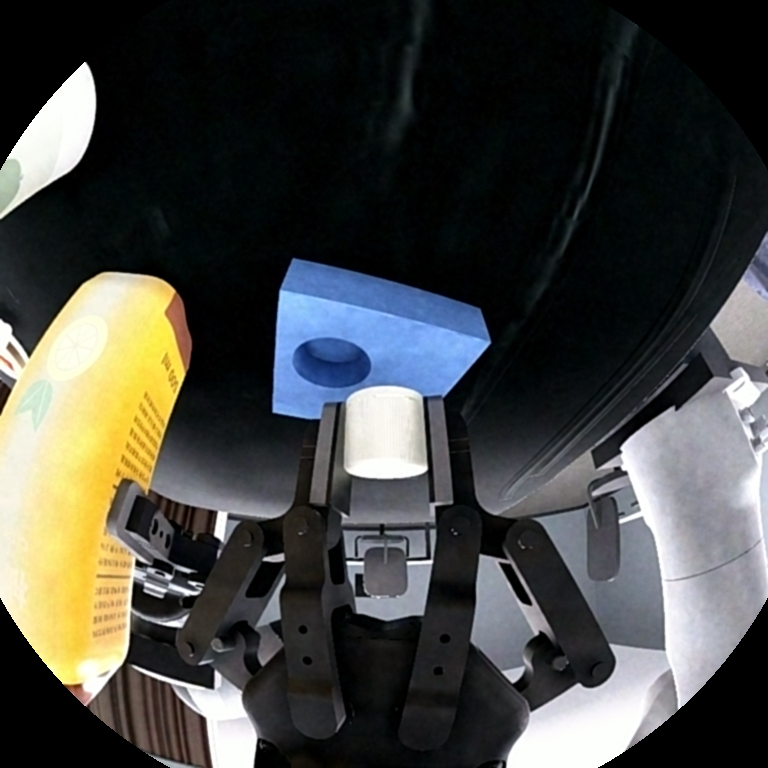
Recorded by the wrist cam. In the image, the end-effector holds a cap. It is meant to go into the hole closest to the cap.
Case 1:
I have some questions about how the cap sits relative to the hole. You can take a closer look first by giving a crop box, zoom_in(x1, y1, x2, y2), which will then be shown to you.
zoom_in(210, 250, 500, 540)
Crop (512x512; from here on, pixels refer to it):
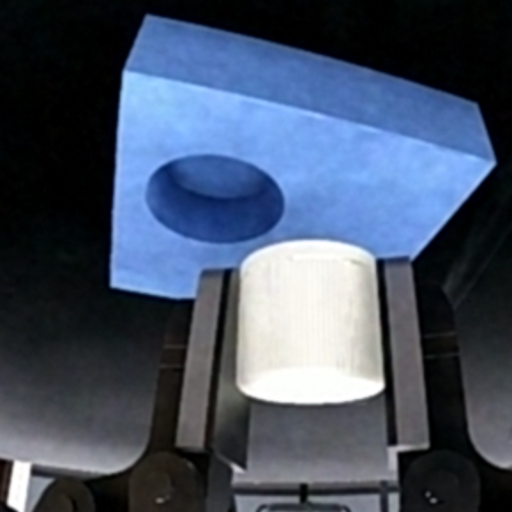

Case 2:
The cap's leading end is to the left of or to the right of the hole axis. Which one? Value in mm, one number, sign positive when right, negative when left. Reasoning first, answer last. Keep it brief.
Leading end at (310, 271), hole at (214, 203)
Gap along the axis ≈ 17.2 mm
Pushed straight in, it lands at (310, 207)
Its miss has a component of 96.1 px right
Scale that way ≈ 4.4 px/mm
Offset = 96.1 / 4.4 = 21.8 mm
Answer: 21.8

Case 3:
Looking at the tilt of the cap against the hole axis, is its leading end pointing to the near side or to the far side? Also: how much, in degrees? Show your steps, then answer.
If it were straight, the cap would be seen about 58° from end-on
It's seen about 66° from end-on
Its back end leans 66 - 58 = 8° to the far side, so its leading end points to the near side
Answer: Near side, 8°

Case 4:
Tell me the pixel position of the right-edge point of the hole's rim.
(284, 207)

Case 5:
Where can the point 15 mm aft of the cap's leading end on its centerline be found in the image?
(311, 340)

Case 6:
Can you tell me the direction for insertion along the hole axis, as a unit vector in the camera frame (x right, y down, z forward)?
[0.00, -0.82, 0.58]

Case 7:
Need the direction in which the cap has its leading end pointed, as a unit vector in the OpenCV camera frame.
[-0.01, -0.88, 0.47]
